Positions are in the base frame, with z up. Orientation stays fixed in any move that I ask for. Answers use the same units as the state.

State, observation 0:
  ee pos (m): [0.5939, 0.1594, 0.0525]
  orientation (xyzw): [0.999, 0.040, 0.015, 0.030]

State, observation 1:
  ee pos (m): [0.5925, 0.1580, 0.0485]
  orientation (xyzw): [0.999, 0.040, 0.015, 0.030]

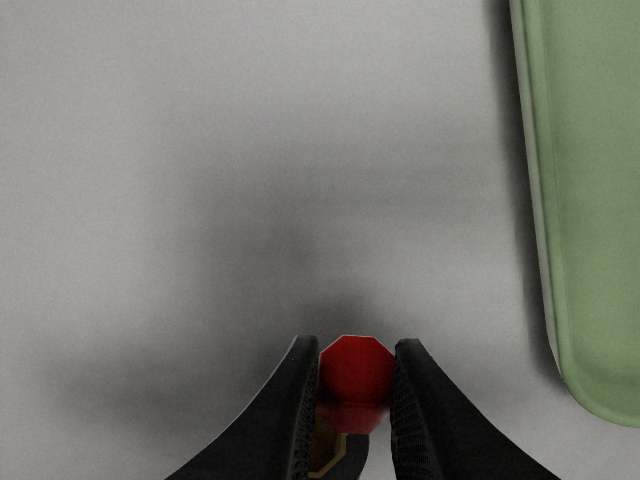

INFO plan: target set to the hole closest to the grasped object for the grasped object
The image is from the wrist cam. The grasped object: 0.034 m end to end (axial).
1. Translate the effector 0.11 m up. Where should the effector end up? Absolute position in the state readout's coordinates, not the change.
[0.5925, 0.1580, 0.1585]
